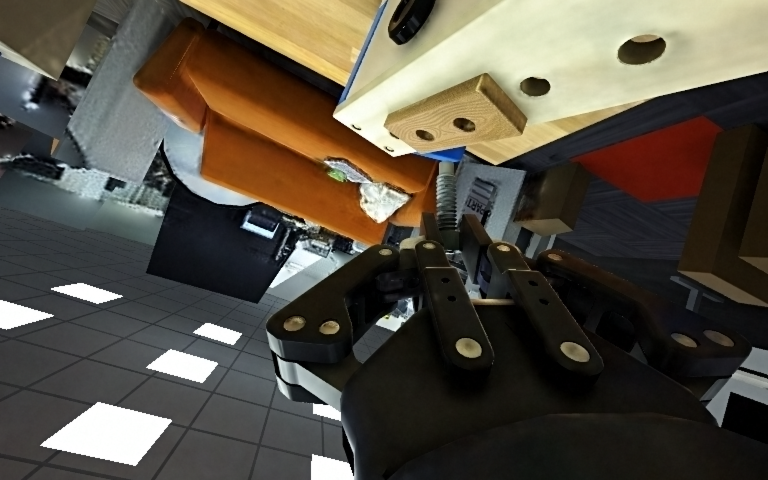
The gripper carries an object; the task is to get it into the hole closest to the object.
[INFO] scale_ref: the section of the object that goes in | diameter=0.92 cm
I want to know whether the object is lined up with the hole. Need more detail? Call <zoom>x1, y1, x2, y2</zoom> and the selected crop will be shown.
<zoom>370, 90, 530, 250</zoom>
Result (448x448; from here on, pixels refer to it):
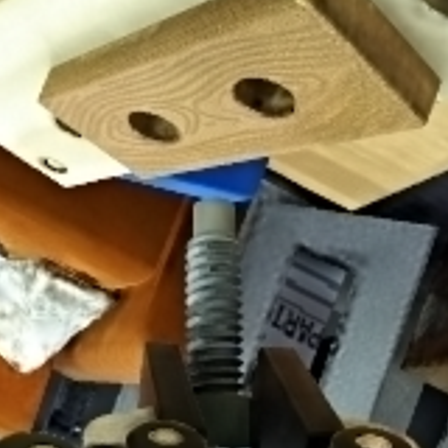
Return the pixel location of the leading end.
(213,204)
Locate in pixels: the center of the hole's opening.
(263,98)
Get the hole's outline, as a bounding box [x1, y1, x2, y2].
[233, 79, 294, 116]
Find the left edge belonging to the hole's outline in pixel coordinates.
(233,88)
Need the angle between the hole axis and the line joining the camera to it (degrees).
60.2 degrees
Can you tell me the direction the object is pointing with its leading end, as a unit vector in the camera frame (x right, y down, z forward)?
[0.03, -0.98, 0.18]
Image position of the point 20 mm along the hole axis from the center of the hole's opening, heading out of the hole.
(230,184)
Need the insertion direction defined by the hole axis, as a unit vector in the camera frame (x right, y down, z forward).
[0.37, -0.93, 0.09]
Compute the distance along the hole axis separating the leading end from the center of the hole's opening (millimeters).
25 mm
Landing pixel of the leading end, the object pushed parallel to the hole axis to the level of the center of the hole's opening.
(255,97)
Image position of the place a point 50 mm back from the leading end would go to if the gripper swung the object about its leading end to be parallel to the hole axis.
(127,427)
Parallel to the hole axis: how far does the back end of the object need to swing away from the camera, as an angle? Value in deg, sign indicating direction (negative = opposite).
3.5
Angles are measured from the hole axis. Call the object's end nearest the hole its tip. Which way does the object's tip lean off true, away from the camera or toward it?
Away
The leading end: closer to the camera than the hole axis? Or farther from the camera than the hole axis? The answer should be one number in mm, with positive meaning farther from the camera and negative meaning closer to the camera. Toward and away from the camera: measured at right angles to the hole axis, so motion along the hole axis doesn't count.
1
